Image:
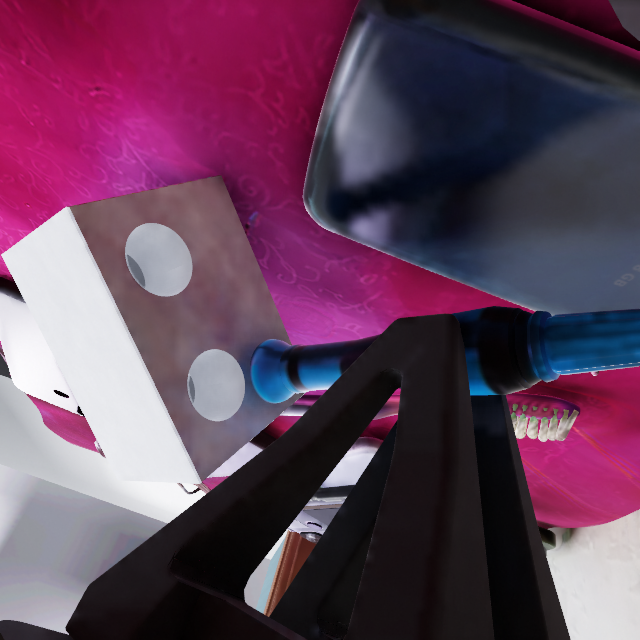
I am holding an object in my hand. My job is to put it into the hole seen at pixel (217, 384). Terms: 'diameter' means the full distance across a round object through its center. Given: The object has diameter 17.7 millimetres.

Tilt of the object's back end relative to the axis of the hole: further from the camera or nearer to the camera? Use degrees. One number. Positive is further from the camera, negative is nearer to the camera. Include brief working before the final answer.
If it were straight, the object would be seen about 45° from end-on
It's seen about 43° from end-on
Its back end leans 45 - 43 = 2° nearer to the camera, so its leading end points further from the camera
Answer: -2

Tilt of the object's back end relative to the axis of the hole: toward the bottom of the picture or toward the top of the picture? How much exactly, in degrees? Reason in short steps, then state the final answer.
Leading end at (272, 371)
50 mm back along its center line: (435, 356)
If it were straight, that would be at (436, 343)
The difference has a component of 12.0 px toward the bottom of the picture
At about 4.74 px/mm, that's 12.0 / 4.74 = 2.5 mm
Its back end leans asin(2.5 / 50) = 3° that way, so its leading end points toward the top of the picture
Answer: down, 3°

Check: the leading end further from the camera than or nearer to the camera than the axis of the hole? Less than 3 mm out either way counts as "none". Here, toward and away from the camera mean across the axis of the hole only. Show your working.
Leading end at (272, 371), hole at (217, 384)
Gap along the axis ≈ 4.4 mm
Pushed straight in, it lands at (261, 372)
Its miss has a component of 45.1 px further from the camera
Scale that way ≈ 2.84 px/mm
Offset = 45.1 / 2.84 = 15.9 mm
Answer: further
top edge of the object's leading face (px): (268, 339)
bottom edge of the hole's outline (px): (222, 420)
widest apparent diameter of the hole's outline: 72 px
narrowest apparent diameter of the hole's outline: 57 px
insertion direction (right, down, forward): [-0.76, 0.18, 0.62]
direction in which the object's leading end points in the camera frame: [-0.75, 0.13, 0.65]
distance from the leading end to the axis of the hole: 15.9 mm
